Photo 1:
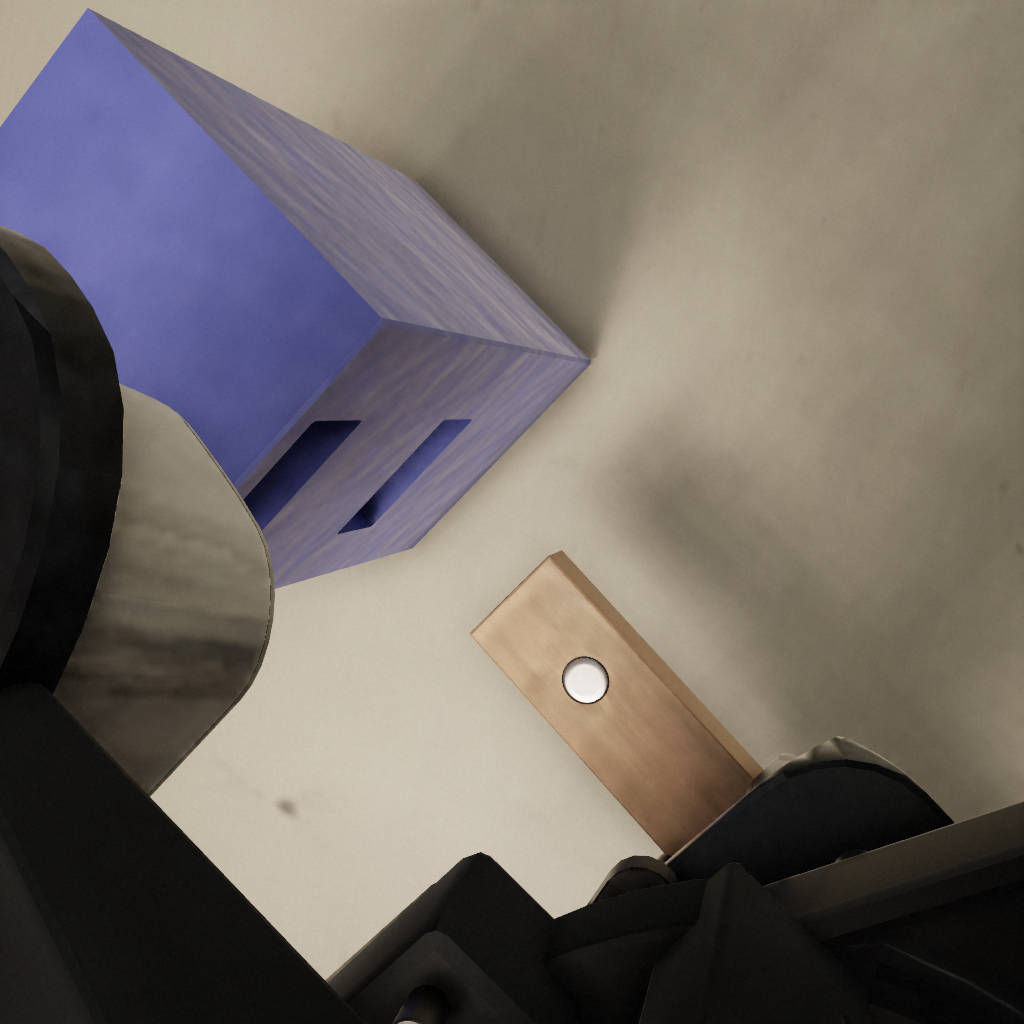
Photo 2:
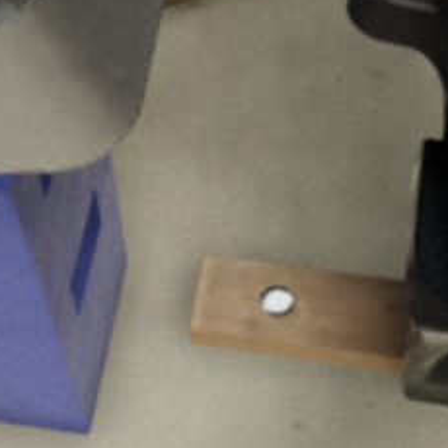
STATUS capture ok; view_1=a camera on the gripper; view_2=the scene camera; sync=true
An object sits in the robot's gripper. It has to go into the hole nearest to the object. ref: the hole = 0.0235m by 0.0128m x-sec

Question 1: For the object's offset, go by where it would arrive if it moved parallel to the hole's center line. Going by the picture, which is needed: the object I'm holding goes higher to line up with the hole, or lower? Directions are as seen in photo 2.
higher
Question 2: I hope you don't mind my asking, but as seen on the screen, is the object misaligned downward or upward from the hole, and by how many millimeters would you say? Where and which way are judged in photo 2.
Downward, 6.1 mm
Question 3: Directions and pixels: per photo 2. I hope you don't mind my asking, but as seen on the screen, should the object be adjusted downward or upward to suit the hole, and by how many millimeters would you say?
Upward, 6.1 mm
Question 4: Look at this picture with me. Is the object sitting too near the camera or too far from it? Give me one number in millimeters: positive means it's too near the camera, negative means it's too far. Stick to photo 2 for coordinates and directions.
-5.9 mm
